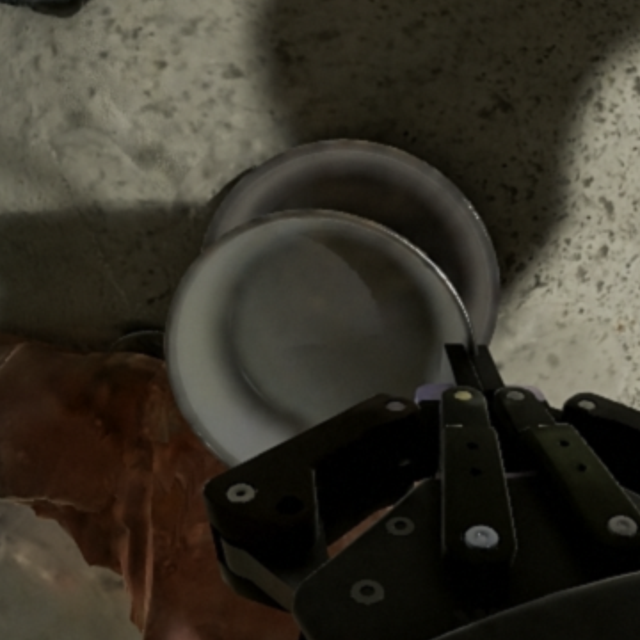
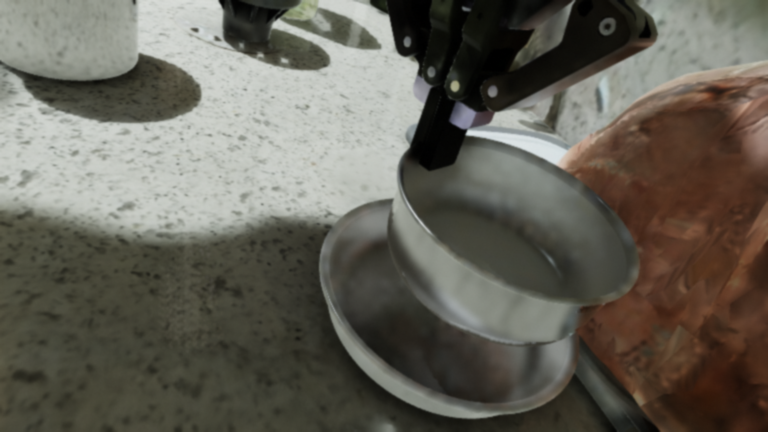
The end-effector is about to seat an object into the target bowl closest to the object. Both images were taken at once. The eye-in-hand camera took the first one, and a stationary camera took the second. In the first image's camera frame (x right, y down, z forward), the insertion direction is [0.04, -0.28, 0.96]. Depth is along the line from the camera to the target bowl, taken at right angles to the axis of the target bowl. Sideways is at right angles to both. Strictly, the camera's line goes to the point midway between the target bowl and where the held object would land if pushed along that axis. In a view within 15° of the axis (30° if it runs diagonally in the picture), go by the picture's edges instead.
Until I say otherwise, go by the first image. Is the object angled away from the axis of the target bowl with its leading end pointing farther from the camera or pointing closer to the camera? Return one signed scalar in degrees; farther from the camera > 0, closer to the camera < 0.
2
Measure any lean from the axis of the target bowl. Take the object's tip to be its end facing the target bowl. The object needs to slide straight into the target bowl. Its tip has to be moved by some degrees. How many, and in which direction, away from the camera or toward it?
2 degrees, toward the camera.
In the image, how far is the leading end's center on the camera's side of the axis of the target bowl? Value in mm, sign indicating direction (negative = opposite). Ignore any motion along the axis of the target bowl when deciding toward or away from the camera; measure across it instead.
-13
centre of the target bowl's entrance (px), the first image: (343, 299)
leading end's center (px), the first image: (331, 333)
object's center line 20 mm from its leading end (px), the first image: (323, 351)
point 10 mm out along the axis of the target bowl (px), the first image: (340, 307)
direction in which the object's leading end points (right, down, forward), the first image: [0.03, -0.25, 0.97]
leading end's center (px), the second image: (480, 268)
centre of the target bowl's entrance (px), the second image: (453, 282)
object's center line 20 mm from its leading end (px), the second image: (497, 239)
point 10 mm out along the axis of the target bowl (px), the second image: (461, 268)
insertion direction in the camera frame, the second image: [-0.29, 0.75, 0.59]
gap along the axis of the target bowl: 8 mm
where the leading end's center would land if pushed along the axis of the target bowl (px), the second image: (473, 279)
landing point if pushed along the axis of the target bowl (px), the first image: (334, 326)
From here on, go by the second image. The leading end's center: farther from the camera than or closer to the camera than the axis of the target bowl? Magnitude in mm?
10 mm farther
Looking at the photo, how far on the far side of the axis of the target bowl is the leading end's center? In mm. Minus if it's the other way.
10
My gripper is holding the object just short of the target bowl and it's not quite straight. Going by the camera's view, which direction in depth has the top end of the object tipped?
Toward the camera
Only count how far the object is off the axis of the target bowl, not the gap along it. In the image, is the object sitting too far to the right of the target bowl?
Yes
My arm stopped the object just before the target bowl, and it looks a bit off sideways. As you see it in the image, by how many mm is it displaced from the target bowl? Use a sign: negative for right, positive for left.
-8 mm
